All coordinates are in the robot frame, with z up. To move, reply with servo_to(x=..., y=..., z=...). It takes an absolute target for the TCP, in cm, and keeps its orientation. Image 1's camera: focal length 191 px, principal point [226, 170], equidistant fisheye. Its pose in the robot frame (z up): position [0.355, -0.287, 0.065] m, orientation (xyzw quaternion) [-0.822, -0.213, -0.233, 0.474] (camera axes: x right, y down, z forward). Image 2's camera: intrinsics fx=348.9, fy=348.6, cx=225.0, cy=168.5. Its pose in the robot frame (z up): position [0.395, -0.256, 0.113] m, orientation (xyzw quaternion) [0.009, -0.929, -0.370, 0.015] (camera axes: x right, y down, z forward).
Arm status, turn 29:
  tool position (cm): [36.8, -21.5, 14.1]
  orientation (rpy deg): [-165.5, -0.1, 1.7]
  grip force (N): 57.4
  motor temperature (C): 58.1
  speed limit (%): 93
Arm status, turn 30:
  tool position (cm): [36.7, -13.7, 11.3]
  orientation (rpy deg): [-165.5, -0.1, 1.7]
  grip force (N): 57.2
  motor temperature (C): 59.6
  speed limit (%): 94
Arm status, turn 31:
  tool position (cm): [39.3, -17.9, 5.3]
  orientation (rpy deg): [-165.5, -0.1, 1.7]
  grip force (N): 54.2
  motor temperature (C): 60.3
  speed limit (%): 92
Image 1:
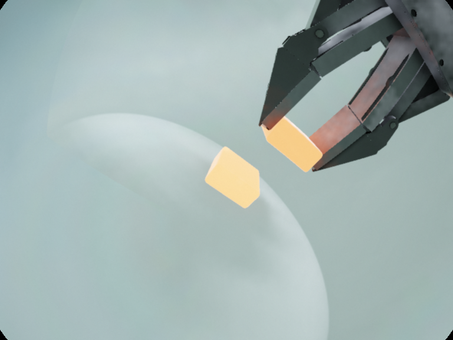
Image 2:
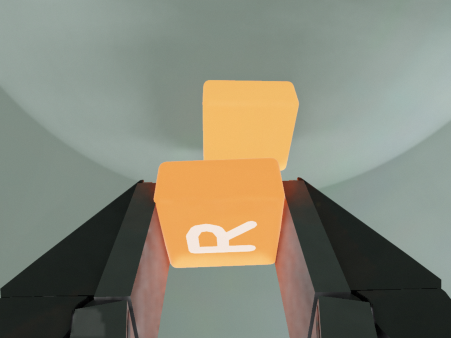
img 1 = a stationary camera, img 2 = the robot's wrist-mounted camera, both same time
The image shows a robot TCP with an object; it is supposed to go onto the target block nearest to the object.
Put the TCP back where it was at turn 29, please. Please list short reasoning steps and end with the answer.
Now at [39.3, -17.9, 5.3]
Move by [-2.5, -3.6, 8.8]
x: 39.3 - 2.5 = 36.8
y: -17.9 - 3.6 = -21.5
z: 5.3 + 8.8 = 14.1
Final answer: servo_to(x=36.8, y=-21.5, z=14.1)

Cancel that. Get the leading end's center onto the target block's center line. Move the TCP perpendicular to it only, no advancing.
servo_to(x=38.3, y=-17.9, z=5.3)
